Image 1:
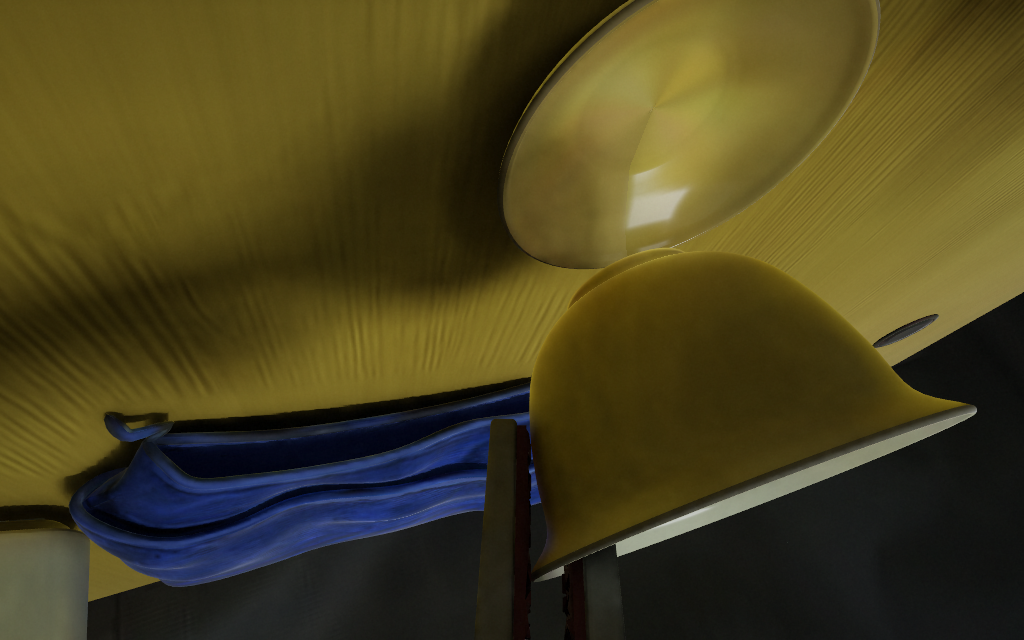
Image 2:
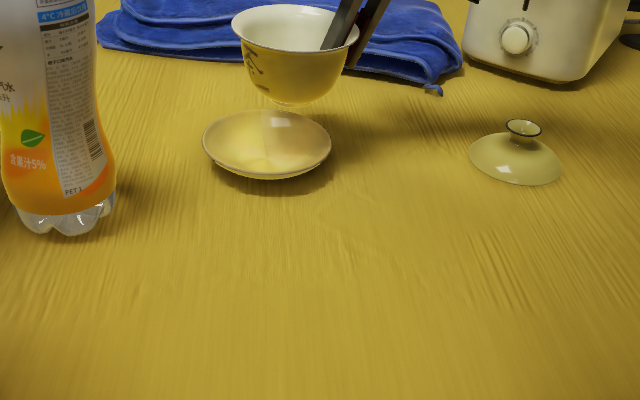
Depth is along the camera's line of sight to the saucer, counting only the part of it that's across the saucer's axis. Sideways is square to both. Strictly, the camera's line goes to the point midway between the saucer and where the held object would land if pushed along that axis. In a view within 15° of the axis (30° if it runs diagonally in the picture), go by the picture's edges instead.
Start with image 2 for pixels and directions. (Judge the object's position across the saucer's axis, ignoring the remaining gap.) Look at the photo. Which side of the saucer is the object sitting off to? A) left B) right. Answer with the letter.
B
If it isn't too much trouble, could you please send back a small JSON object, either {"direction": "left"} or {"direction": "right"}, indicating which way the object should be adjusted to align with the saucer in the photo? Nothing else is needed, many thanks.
{"direction": "left"}
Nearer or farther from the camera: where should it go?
nearer
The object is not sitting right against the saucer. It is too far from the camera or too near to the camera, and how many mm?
Too far from the camera, by 21.9 mm.
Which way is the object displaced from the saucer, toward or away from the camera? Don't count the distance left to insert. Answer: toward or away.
away
